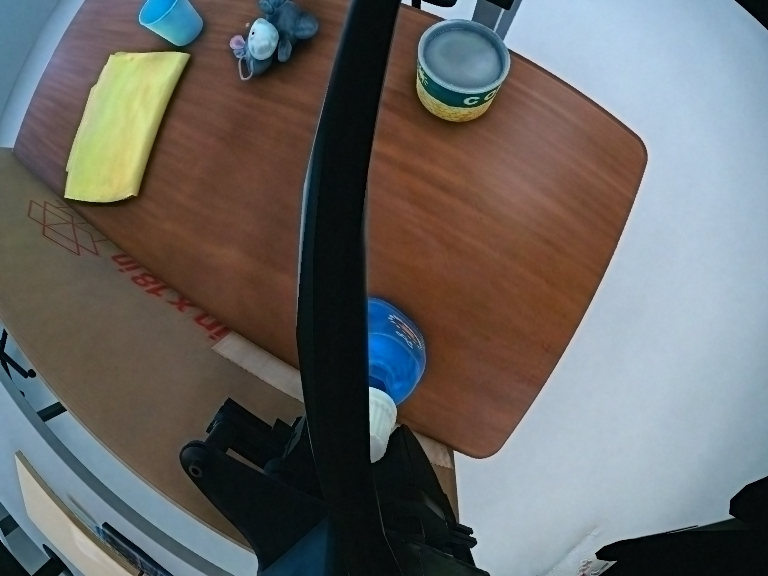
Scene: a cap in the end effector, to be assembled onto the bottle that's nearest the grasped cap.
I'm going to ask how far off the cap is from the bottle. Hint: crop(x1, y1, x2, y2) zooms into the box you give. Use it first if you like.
crop(320, 330, 440, 450)
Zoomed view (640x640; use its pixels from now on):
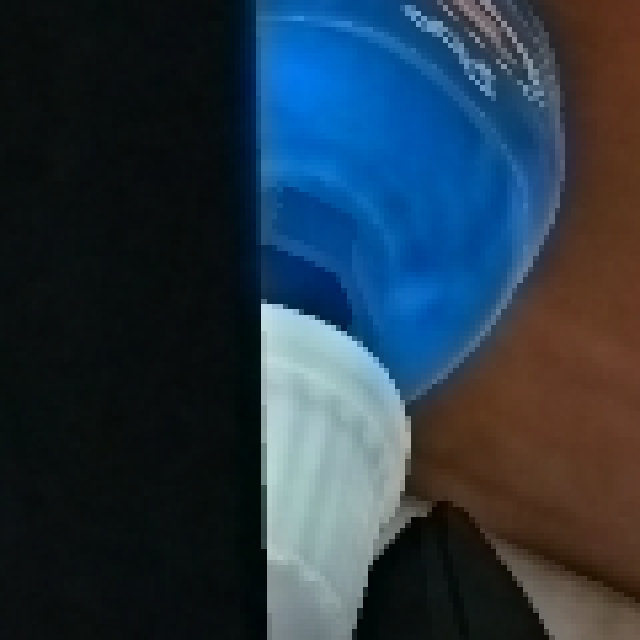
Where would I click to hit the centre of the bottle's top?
(267, 332)
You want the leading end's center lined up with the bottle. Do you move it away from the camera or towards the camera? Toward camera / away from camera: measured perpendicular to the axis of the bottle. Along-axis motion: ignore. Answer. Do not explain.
Away
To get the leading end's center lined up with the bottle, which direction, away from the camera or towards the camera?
Away
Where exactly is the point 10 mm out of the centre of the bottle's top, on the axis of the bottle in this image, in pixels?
(256, 377)
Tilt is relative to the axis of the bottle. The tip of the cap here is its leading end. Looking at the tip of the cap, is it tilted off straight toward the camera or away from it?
Toward
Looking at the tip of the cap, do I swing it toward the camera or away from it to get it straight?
Away
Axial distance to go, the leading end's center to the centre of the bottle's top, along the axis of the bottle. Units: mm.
21.8 mm
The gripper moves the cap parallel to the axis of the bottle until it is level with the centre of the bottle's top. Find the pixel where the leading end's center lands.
(275, 314)
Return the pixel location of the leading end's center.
(250, 419)
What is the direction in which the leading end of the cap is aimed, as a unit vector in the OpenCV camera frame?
[0.09, -0.36, 0.93]
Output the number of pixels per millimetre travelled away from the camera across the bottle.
9.7
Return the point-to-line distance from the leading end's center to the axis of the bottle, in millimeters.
1.9 mm
